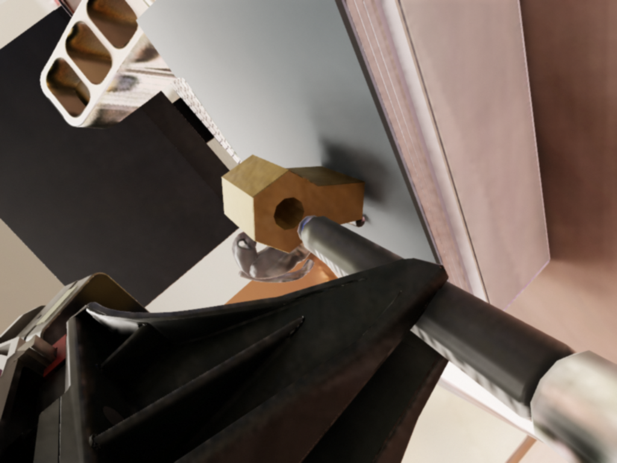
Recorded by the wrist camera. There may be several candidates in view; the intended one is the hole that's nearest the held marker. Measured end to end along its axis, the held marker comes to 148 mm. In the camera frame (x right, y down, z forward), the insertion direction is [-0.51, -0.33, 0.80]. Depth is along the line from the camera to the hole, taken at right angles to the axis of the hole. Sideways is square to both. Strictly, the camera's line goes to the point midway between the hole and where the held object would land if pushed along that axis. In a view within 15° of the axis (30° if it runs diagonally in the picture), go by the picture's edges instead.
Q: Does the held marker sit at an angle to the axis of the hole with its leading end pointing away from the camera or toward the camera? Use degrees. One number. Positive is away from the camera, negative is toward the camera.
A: +8.5
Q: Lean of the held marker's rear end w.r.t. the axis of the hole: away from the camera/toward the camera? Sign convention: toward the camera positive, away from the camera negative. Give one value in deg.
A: +8.5
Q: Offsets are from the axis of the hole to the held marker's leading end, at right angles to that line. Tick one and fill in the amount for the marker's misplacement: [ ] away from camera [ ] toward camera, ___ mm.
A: Toward camera, 3 mm
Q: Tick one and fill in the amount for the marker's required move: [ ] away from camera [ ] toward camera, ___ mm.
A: Away from camera, 3 mm
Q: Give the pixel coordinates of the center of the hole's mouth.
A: (289, 213)
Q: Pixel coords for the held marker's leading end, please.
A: (309, 228)
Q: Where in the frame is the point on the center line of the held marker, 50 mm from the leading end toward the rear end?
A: (374, 270)
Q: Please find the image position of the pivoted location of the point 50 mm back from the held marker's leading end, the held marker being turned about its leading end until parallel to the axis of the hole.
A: (389, 279)
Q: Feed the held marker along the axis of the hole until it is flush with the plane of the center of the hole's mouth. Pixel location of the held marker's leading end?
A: (284, 212)
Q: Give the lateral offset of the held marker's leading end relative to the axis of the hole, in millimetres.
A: 3 mm
